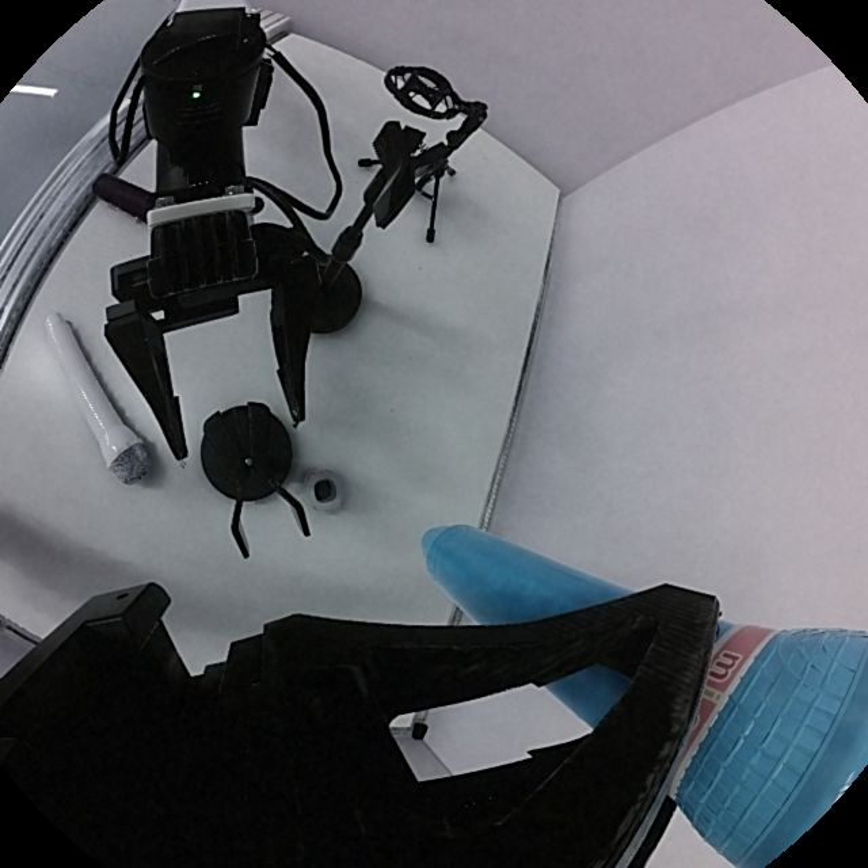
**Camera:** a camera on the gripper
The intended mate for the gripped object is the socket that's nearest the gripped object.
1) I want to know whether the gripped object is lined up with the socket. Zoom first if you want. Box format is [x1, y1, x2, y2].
[230, 330, 540, 640]
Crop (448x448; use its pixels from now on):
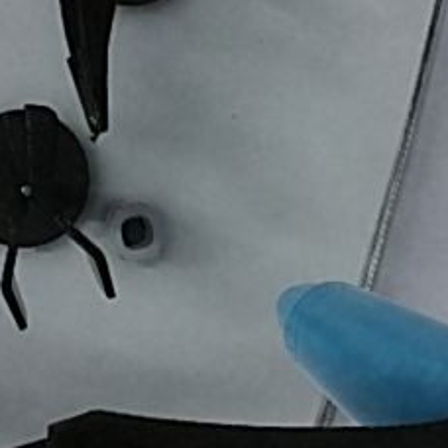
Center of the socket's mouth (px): [137, 233]
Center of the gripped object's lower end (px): [295, 304]
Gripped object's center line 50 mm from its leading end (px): [348, 341]
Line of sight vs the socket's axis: 13 degrees
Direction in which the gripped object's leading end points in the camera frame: [-0.32, 0.04, 0.95]
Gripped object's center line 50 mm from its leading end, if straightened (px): [373, 334]
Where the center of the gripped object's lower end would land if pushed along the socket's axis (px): [150, 242]

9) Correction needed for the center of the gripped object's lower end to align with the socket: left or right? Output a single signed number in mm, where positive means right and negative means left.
-10

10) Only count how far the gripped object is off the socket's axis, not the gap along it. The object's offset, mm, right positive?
10 mm

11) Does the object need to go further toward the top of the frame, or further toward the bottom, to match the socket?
Further toward the top

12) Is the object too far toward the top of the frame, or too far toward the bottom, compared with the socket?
Too far toward the bottom

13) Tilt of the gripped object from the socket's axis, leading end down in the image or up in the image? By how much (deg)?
Up, 1 degree

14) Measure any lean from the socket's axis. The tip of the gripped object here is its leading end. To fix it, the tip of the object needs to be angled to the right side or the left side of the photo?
It needs to be angled to the left side.
